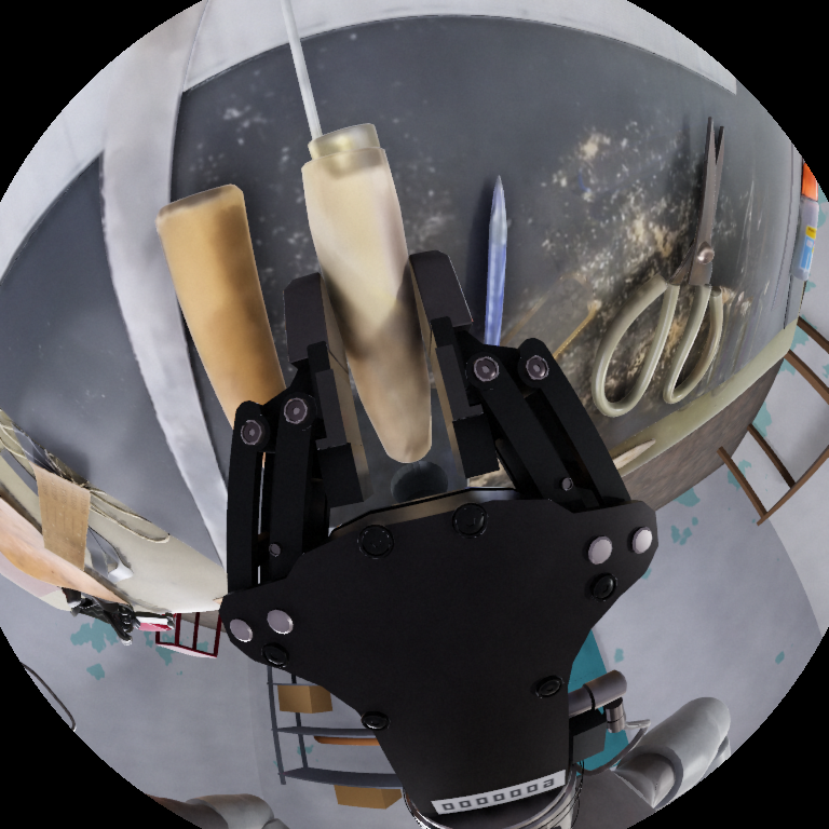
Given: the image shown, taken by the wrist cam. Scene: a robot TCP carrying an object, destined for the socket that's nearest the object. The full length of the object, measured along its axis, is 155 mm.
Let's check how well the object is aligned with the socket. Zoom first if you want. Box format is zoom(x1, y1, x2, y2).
zoom(210, 180, 570, 540)
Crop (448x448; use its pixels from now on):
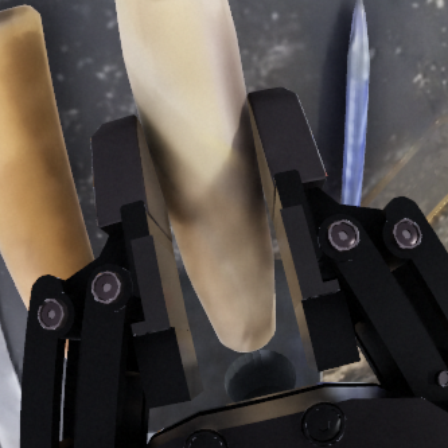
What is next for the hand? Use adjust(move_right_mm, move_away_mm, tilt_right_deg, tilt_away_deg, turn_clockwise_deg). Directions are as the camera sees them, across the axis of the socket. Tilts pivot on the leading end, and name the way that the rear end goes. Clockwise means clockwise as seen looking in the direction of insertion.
adjust(0.2, -2.2, 0, -1, 0)
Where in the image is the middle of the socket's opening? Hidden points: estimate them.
(259, 378)
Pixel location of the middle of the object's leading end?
(248, 334)
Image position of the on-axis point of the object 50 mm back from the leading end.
(205, 169)
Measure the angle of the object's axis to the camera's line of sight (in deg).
41°
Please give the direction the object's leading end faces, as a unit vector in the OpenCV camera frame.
[0.16, 0.71, 0.69]
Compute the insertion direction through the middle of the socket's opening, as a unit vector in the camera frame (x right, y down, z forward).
[0.15, 0.70, 0.70]
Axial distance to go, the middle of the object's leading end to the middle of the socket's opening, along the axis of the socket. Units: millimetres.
19 mm
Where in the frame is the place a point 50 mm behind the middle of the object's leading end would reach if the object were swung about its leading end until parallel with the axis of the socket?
(207, 170)
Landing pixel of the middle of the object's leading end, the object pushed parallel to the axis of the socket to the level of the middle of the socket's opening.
(257, 372)
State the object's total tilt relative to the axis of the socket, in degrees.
1°
